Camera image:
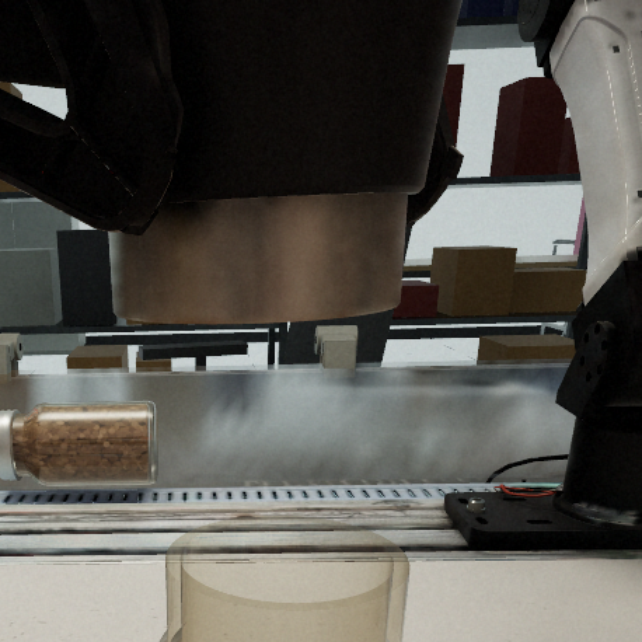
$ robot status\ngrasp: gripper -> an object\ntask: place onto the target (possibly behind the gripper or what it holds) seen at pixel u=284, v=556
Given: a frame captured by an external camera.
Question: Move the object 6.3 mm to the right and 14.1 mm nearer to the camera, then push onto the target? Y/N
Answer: Yes. It's already straight, so go ahead.
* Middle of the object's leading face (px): [253, 307]
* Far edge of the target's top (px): [283, 514]
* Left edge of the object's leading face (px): [115, 311]
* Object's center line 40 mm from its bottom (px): [254, 26]
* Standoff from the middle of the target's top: 38.9 mm
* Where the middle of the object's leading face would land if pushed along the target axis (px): [249, 525]
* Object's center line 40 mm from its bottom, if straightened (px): [258, 26]
